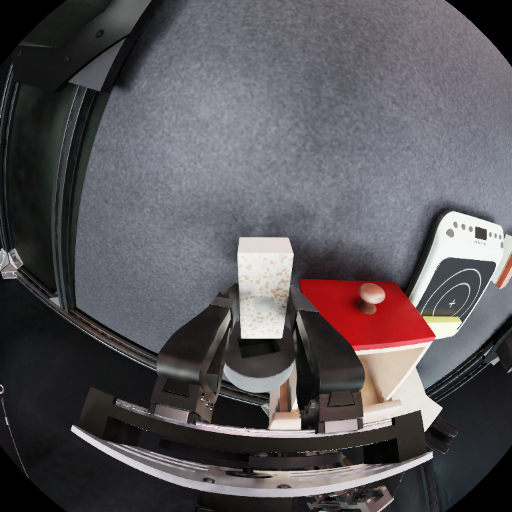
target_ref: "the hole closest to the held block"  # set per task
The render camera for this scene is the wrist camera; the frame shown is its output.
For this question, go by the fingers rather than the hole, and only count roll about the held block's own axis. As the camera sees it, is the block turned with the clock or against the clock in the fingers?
against
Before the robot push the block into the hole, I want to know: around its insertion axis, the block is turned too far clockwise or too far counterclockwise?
Too far clockwise
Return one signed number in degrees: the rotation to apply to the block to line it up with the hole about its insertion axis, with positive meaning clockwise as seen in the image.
-12
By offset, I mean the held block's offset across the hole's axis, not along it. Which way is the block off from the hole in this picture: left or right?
right
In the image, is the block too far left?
No
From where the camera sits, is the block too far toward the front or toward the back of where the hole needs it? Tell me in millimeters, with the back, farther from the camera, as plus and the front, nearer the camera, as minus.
-2.8 mm
